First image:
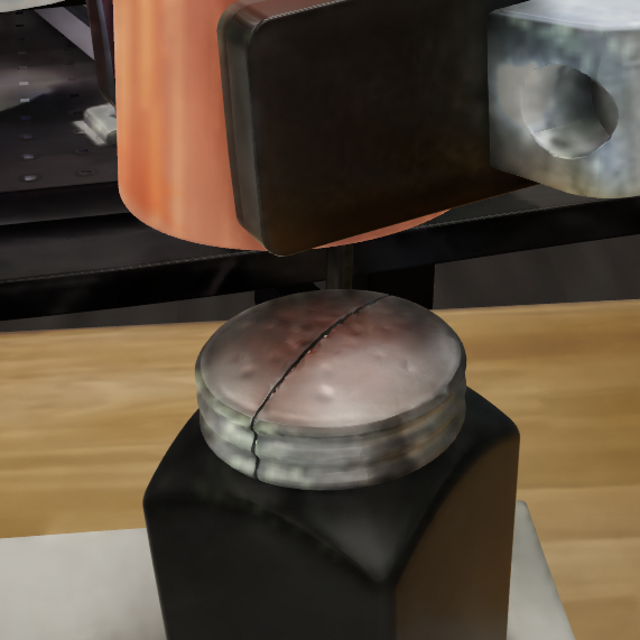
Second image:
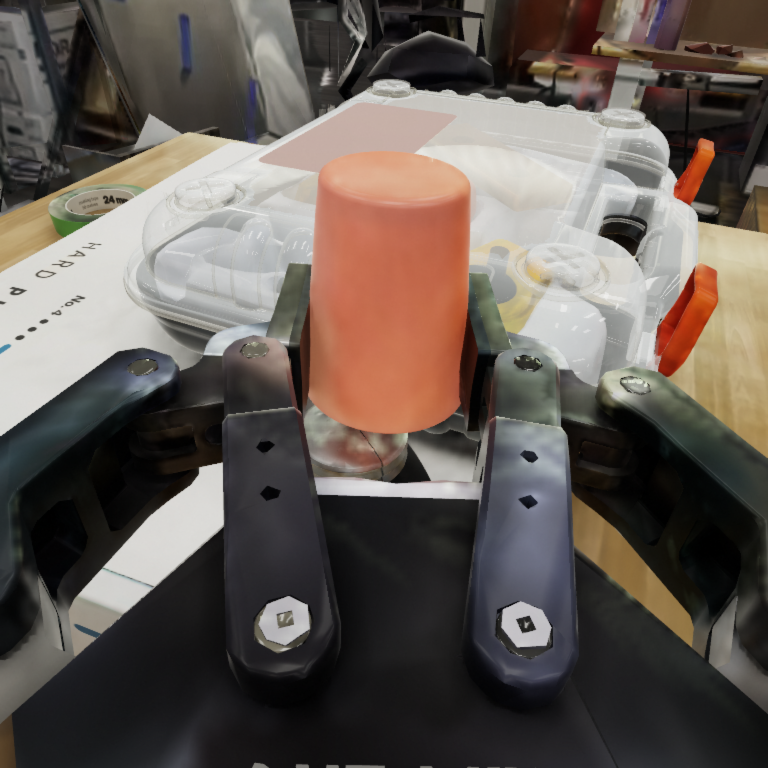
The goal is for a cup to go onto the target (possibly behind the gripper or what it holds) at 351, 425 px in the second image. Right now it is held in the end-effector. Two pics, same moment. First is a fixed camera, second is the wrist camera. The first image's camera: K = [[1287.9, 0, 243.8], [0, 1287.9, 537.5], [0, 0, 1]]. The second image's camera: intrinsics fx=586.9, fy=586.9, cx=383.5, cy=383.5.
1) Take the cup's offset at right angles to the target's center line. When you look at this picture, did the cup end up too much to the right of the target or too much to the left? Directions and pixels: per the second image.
right
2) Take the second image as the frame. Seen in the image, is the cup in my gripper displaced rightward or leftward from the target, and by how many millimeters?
Rightward, 8.5 mm
